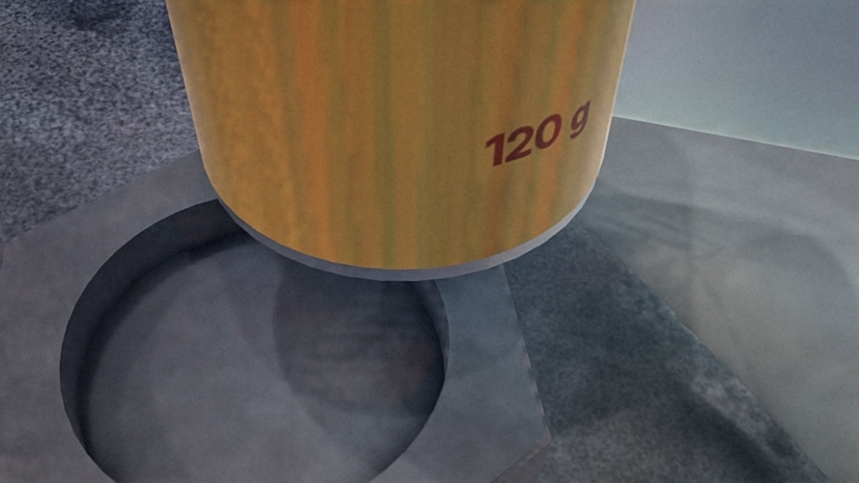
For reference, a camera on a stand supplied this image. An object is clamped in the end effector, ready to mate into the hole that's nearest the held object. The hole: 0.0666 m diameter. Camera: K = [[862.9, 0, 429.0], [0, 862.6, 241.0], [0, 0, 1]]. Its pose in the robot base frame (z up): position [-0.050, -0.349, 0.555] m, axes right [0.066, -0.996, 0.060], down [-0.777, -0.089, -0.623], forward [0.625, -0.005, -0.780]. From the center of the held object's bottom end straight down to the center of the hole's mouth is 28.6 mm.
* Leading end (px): x=404, y=133
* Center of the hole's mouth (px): x=259, y=334
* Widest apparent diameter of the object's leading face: 394 px
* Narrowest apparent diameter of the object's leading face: 253 px
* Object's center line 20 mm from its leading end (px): x=402, y=29
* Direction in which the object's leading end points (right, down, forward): [-0.01, 0.69, 0.72]
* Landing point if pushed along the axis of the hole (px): x=398, y=241
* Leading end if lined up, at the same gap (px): x=241, y=231
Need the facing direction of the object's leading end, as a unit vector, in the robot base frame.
[-0.08, -0.05, -1.00]
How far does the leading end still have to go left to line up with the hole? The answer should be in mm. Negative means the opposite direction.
26.0
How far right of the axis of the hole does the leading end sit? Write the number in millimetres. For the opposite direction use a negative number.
26.0
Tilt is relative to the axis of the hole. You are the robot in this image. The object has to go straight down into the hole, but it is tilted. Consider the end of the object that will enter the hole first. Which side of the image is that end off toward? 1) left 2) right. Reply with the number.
2
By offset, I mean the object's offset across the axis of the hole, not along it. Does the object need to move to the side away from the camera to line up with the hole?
No
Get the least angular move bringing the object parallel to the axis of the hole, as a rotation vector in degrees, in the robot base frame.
[3, -5, 0]
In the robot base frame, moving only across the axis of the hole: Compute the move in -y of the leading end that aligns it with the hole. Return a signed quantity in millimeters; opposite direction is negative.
-22.3
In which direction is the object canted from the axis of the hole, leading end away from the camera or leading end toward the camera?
Toward
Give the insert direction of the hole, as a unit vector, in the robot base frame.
[0.00, 0.00, -1.00]
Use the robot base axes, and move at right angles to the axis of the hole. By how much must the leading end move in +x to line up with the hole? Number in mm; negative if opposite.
-23.6
